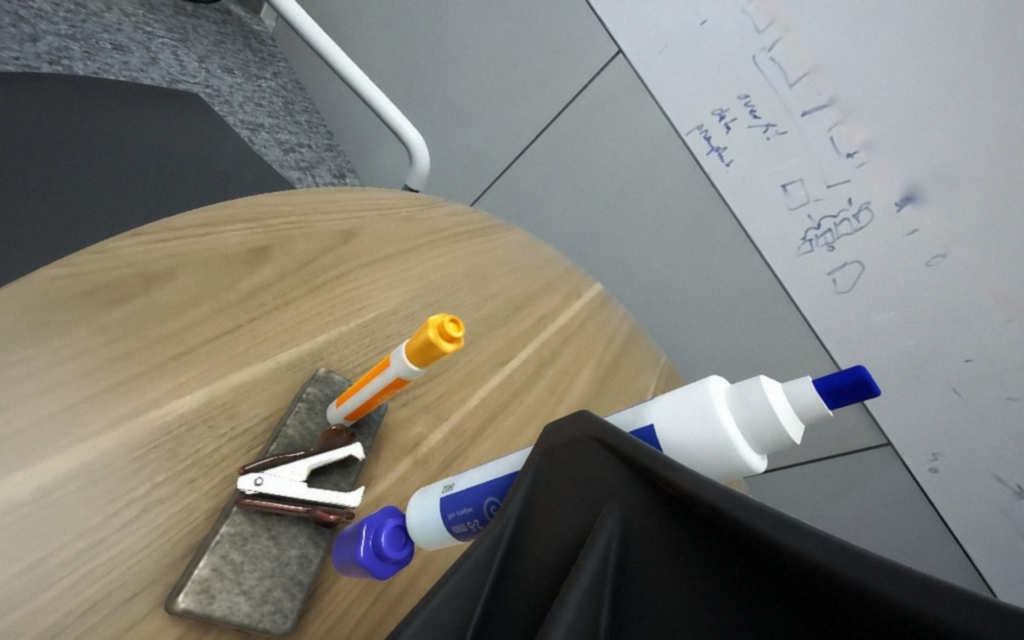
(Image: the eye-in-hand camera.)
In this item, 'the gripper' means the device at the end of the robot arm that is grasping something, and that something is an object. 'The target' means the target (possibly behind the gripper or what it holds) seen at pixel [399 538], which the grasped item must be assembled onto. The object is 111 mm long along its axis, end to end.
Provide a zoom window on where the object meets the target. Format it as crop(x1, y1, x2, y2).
crop(350, 420, 550, 620)
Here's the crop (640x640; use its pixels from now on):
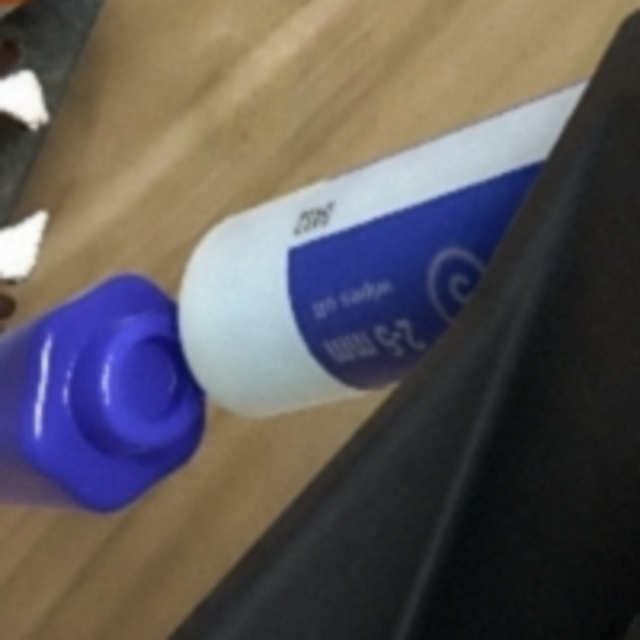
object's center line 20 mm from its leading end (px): [396, 267]
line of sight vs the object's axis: 36°
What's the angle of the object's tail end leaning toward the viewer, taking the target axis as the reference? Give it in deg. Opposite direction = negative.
-4
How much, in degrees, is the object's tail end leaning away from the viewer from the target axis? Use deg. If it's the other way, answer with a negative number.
4
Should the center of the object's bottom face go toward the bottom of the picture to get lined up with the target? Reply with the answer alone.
yes
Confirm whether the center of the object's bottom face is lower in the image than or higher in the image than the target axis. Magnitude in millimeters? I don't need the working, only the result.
3.0 mm higher
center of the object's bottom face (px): [257, 311]
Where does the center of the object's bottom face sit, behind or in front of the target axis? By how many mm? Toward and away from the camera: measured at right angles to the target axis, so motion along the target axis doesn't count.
9.0 mm behind
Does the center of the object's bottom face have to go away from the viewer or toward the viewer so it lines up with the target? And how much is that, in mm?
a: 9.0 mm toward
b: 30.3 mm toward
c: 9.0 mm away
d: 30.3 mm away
a
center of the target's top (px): [156, 377]
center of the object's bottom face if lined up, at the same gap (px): [177, 372]
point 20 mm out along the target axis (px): [279, 344]
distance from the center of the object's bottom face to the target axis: 9.5 mm
